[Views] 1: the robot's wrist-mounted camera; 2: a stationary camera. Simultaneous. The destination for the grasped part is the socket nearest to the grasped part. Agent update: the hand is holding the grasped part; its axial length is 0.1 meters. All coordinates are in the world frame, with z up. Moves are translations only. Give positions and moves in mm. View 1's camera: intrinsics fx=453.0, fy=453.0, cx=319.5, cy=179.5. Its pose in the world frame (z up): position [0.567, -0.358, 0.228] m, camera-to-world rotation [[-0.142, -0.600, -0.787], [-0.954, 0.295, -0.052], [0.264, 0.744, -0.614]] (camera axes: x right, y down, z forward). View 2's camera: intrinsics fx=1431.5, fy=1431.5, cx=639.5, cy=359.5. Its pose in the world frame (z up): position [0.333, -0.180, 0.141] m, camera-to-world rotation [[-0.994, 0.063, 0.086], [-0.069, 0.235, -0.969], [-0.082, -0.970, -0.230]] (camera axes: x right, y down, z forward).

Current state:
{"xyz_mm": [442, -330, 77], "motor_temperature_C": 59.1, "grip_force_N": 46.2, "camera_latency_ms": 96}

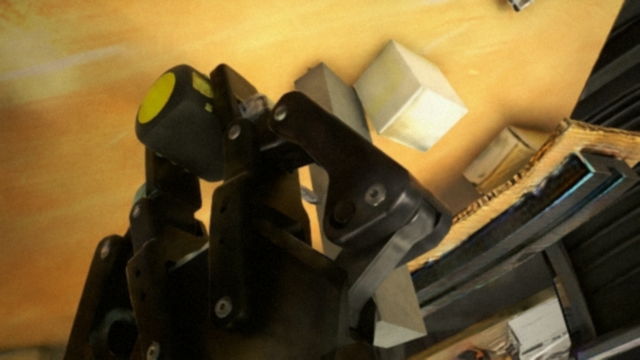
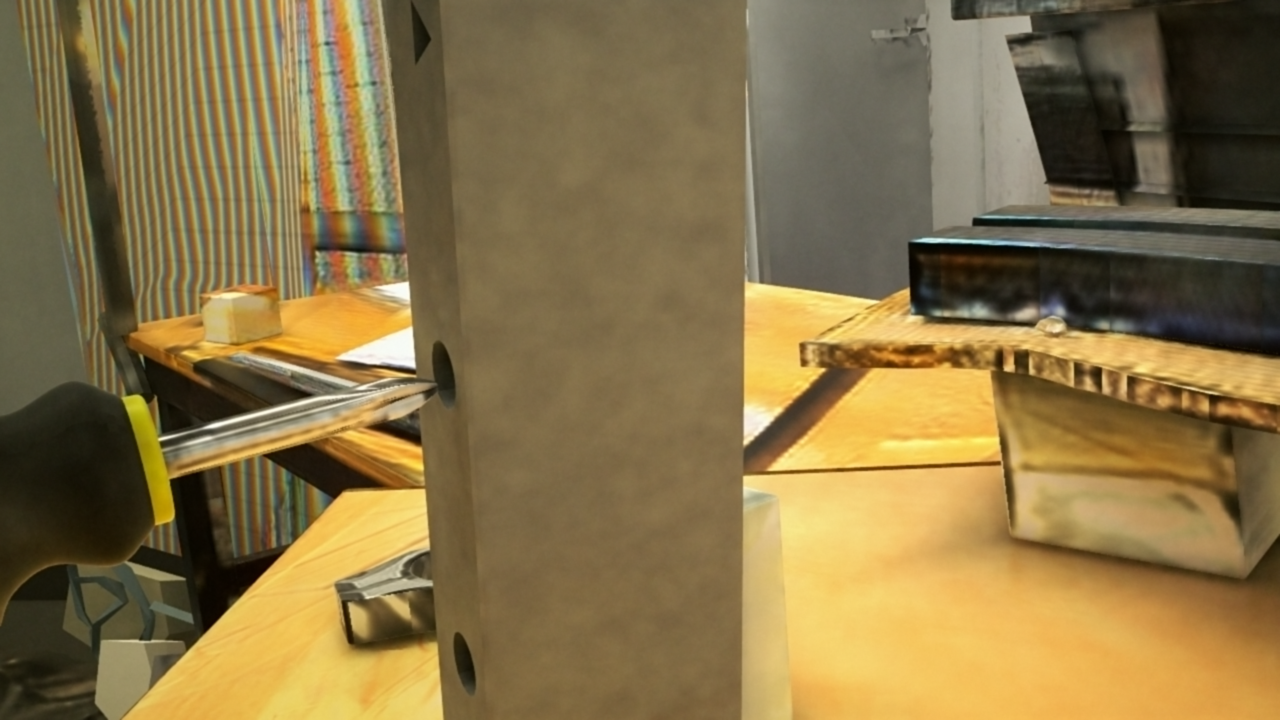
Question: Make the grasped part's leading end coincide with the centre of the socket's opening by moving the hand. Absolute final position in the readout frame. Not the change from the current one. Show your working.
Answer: Now at [442, -330, 77]
Move by [0, -5, 0]
x: 442 + 0 = 442
y: -330 - 5 = -335
z: 77 + 0 = 77
So: [442, -335, 77]

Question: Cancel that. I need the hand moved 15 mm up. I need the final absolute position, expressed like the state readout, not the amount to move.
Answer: [442, -330, 92]

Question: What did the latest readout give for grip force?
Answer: 46.2 N
